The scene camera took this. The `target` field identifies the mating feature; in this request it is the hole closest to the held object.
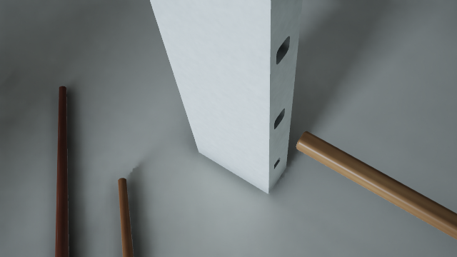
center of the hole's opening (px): [279, 118]

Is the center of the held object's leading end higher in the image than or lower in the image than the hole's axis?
lower

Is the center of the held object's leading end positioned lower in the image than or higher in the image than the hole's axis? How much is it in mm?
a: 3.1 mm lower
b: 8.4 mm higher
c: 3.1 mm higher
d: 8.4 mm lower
a
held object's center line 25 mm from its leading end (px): [360, 172]
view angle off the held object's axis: 84°
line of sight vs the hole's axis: 76°
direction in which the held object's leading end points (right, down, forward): [-0.84, -0.49, 0.25]
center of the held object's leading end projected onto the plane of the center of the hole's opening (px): [273, 124]

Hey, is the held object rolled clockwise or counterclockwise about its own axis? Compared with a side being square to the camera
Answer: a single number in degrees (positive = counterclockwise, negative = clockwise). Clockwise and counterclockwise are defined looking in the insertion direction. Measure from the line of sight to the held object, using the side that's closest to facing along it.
-28

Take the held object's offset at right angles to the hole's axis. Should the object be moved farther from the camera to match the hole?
Yes

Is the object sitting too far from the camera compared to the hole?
No
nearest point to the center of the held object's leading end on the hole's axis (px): [305, 132]
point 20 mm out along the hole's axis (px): [324, 143]

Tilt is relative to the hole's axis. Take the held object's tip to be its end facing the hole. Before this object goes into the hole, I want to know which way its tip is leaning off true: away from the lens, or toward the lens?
Toward the lens

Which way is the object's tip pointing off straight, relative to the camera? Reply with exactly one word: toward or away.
toward
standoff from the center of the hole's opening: 11.6 mm
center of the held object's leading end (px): [300, 139]
